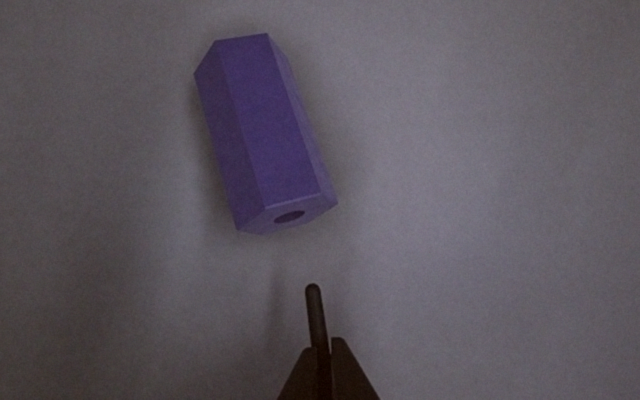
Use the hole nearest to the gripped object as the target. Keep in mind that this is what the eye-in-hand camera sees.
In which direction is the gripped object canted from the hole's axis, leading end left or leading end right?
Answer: Right
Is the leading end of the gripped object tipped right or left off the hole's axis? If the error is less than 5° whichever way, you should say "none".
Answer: Right
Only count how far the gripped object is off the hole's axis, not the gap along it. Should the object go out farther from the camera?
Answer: No
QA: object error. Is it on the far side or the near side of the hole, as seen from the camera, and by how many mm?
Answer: Far side, 7.6 mm
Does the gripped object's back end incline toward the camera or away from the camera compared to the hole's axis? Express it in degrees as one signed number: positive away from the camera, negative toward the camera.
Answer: 22.0
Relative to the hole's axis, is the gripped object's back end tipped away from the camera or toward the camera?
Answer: Away
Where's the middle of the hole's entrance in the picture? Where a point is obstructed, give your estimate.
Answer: [289, 217]
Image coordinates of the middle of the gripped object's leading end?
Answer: [311, 283]
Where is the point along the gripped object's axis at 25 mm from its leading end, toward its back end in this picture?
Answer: [324, 375]
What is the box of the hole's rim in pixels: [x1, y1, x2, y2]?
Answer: [273, 210, 305, 223]
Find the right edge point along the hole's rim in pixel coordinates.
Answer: [305, 212]
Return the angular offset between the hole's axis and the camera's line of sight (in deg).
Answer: 75.1°
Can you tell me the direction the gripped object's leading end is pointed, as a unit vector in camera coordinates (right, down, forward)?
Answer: [-0.13, -0.99, -0.09]
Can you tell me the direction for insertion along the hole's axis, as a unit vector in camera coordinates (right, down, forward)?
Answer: [-0.31, -0.91, 0.27]
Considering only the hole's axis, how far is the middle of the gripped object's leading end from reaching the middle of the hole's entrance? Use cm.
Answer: 1.67 cm
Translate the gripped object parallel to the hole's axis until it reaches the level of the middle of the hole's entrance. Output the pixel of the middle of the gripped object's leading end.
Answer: [292, 223]
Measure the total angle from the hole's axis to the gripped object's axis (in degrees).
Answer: 23.9°
